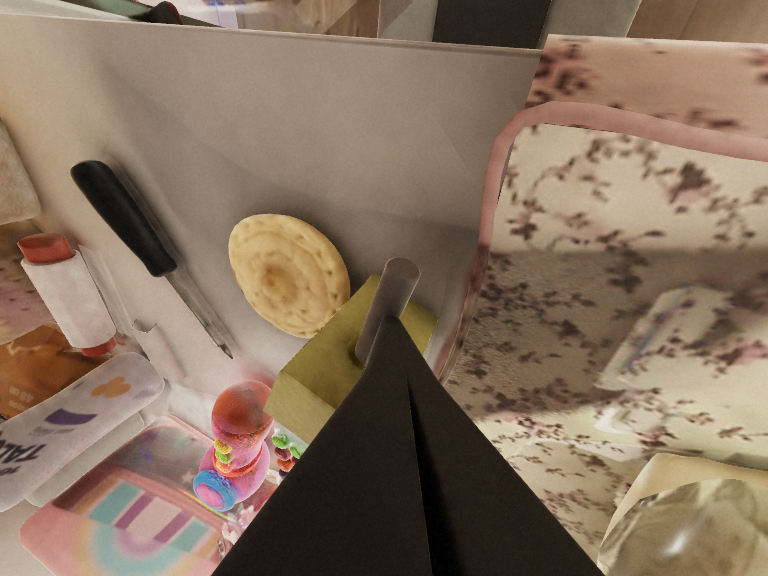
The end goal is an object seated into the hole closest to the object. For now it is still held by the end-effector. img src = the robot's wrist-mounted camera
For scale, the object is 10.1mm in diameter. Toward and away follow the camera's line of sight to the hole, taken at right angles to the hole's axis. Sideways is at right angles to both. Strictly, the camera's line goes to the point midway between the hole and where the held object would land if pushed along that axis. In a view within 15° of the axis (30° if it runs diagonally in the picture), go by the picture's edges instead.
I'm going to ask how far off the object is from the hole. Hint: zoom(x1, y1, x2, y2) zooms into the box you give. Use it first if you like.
zoom(310, 280, 430, 400)
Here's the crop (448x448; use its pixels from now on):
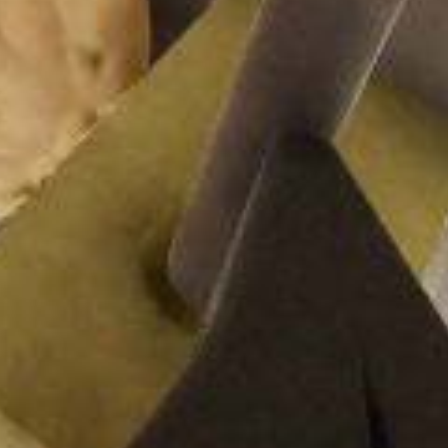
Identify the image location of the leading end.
(212, 277)
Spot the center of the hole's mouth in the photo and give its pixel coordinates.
(207, 273)
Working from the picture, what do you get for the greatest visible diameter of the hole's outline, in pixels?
147 px
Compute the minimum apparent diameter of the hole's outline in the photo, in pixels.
114 px
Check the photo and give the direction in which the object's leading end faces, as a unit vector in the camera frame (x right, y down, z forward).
[-0.27, 0.69, 0.67]
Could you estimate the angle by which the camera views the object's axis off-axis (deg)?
35 degrees
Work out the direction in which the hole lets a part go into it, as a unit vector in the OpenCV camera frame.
[-0.43, 0.67, 0.60]
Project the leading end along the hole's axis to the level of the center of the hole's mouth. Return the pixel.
(204, 287)
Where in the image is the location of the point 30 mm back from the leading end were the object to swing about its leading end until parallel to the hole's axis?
(352, 89)
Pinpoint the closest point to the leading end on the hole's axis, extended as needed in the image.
(215, 263)
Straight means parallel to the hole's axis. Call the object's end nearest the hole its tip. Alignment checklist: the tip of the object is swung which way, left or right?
right
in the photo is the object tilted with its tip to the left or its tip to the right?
right
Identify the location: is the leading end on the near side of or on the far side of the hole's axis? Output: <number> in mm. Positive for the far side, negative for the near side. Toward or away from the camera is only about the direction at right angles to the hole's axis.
-1.6
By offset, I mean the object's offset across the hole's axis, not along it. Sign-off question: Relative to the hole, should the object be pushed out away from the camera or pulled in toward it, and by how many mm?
Out away from the camera, 1.6 mm
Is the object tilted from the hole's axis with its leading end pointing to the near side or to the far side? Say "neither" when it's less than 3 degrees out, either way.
far side
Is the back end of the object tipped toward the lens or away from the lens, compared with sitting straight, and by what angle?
Toward the lens, 7°
